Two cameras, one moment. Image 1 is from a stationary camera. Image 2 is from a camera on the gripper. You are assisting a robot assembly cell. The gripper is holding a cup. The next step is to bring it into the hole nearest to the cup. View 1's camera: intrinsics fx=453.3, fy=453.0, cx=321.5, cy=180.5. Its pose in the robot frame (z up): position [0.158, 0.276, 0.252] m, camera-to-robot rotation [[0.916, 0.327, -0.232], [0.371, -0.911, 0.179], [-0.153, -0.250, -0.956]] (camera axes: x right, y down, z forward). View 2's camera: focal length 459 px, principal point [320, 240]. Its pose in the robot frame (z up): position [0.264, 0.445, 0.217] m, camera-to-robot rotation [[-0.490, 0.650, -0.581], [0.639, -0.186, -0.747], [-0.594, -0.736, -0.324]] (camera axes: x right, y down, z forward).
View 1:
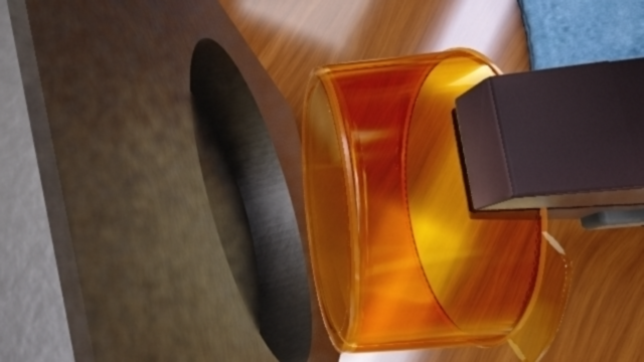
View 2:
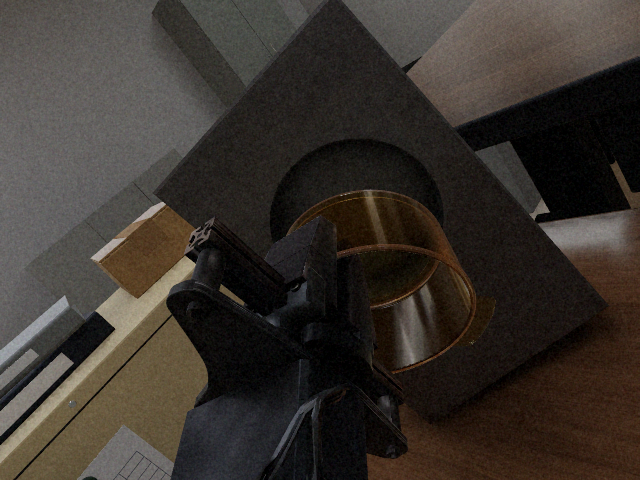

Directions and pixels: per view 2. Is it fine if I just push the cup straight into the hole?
No. Swing the cup's tail end 18° nearer to the camera, pivoting on its leading end. Move the cup 10.4 mm nearer to the camera. Then push it straight in.
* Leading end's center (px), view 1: [320, 208]
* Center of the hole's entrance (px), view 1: [264, 200]
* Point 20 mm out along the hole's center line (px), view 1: [336, 179]
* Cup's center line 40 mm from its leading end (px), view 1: [453, 196]
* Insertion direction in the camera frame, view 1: [-0.96, 0.28, 0.08]
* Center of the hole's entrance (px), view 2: [356, 225]
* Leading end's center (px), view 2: [362, 254]
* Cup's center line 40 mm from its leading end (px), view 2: [373, 320]
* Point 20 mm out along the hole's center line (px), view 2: [358, 241]
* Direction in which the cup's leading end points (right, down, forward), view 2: [-0.05, -0.66, 0.75]
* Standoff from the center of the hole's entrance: 13.0 mm
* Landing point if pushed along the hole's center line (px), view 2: [360, 243]
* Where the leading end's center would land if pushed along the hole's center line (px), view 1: [276, 220]
